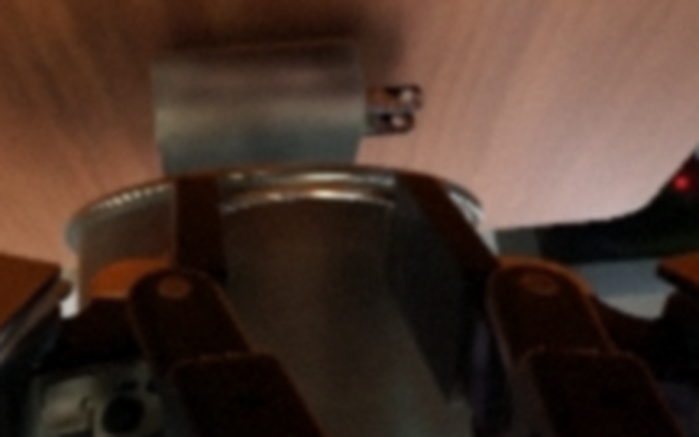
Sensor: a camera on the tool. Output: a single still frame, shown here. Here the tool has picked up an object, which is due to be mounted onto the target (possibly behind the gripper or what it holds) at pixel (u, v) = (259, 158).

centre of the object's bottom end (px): (268, 227)
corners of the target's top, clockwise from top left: (154, 139), (368, 123), (353, 174), (163, 188)
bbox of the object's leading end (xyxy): [64, 160, 481, 272]
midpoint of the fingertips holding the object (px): (300, 221)
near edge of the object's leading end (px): (261, 161)
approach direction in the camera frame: [-0.05, -0.89, 0.46]
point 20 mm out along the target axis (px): (267, 238)
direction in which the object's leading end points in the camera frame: [-0.03, -0.92, 0.39]
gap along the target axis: 15.3 mm
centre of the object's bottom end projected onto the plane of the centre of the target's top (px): (262, 167)
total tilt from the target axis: 5 degrees
